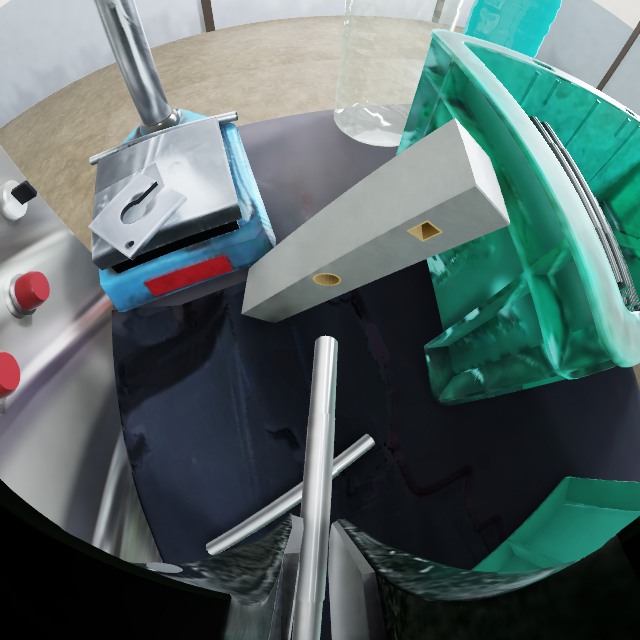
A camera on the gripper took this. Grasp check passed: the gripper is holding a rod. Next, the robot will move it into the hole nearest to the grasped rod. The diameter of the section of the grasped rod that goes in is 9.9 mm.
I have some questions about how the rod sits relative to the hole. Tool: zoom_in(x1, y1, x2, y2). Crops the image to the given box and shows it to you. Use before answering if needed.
zoom_in(190, 240, 430, 480)
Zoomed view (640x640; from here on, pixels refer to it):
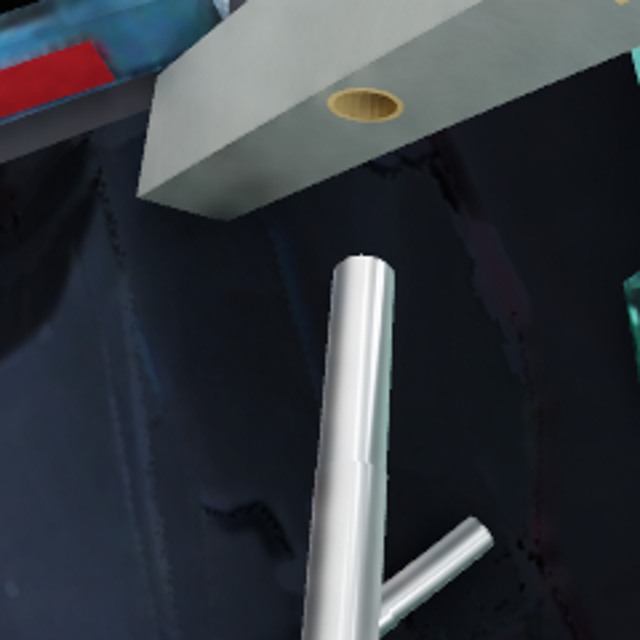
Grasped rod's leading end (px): [364, 269]
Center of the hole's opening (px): [365, 105]
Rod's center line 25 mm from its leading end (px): [355, 409]
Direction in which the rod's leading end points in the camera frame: [0.06, -0.81, 0.59]
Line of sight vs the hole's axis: 64.2 deg
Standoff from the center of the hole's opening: 30.9 mm
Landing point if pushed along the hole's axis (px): [375, 100]
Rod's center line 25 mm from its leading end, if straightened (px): [353, 421]
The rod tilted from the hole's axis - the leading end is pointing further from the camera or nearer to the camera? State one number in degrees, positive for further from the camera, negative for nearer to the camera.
17.6
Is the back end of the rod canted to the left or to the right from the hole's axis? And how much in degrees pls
0.2 deg right
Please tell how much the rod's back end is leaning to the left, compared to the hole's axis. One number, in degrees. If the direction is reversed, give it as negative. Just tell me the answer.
-0.2
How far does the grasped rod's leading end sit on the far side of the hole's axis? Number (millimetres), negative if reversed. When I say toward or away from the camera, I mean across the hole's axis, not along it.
-2.4
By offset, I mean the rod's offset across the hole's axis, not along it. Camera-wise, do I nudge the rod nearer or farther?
farther
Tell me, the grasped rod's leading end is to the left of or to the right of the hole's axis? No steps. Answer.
Right
